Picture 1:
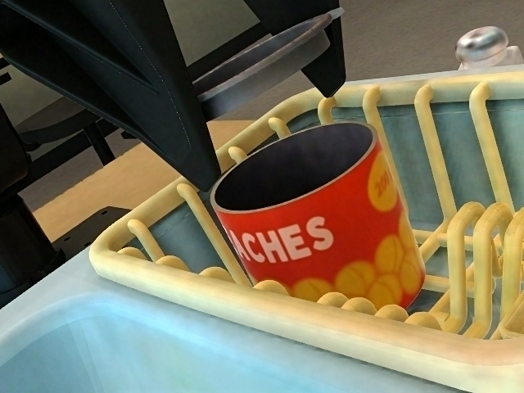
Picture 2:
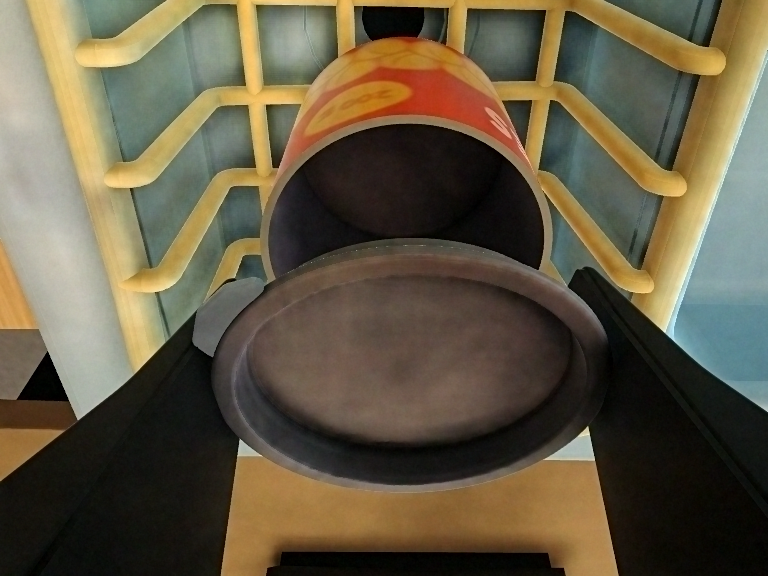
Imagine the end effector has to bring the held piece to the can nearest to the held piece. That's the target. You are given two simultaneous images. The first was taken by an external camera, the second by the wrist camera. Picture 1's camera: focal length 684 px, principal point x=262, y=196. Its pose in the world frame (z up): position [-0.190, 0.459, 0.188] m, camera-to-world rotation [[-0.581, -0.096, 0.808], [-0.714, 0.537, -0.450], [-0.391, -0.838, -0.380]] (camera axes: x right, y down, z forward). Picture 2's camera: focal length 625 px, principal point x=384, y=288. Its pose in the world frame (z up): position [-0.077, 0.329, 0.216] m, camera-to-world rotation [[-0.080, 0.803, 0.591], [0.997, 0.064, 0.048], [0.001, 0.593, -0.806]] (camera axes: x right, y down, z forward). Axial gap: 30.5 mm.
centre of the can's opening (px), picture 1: x=292, y=164
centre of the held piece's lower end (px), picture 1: x=252, y=85
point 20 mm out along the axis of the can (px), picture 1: x=269, y=113
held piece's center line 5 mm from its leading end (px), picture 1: x=245, y=72
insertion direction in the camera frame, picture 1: [0.39, 0.84, 0.38]
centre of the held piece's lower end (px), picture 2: x=408, y=360
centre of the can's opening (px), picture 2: x=405, y=253
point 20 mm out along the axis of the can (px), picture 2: x=408, y=311
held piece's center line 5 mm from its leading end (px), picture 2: x=409, y=383
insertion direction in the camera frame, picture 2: [0.00, -0.59, 0.81]
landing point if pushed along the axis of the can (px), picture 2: x=404, y=264
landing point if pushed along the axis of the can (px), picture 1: x=287, y=164

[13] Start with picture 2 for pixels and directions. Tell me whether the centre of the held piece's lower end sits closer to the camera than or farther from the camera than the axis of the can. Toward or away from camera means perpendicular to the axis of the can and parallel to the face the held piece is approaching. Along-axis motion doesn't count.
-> farther

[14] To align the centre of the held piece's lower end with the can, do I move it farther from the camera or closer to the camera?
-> closer

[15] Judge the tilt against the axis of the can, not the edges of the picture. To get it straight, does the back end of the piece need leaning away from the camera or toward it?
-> Toward the camera

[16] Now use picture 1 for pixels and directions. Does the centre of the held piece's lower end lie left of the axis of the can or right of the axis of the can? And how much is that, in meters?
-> left, 0.0016 m

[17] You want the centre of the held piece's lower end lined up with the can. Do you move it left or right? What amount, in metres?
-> right, 0.0016 m
